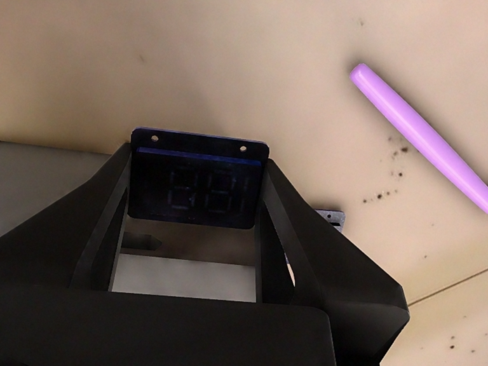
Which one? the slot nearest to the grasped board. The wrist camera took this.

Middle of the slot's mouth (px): (95, 236)
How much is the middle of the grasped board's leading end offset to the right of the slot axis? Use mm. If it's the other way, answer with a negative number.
32
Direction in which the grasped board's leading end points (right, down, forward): [-0.16, 0.87, 0.46]
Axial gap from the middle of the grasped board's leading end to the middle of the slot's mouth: 10 mm
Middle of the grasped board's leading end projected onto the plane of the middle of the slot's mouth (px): (187, 248)
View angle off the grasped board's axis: 57.1°
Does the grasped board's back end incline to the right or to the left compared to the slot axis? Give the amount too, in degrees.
Left, 1.1°
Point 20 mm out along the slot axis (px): (98, 184)
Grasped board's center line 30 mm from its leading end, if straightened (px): (202, 141)
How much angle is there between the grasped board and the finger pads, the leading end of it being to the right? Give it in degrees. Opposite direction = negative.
0.0
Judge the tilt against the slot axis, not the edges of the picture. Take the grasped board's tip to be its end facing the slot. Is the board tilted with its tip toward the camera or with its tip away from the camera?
It's tilted 2.9° with its tip away from the camera.
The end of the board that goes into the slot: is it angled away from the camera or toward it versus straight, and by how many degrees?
Away from the camera, 2.9°
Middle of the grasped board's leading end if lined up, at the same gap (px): (97, 210)
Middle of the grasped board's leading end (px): (190, 222)
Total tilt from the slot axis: 3.1°
